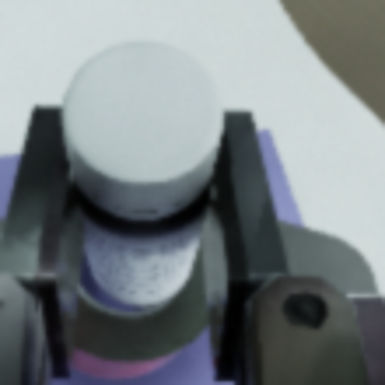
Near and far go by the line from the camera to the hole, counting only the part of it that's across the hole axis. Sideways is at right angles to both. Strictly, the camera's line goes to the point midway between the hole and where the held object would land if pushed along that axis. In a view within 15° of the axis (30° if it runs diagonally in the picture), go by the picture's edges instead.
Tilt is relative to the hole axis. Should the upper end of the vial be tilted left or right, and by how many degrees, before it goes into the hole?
Right, 7 degrees
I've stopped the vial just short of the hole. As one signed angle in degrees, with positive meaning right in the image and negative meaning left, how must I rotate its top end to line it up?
7°
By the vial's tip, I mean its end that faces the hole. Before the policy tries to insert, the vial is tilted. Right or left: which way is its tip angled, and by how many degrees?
Right, 7 degrees
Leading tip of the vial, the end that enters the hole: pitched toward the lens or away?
Away
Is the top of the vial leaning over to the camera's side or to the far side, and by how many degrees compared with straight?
To the camera's side, 11 degrees.
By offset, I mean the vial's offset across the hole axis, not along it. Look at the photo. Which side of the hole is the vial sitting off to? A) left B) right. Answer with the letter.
B
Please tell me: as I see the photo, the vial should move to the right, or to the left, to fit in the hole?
To the left
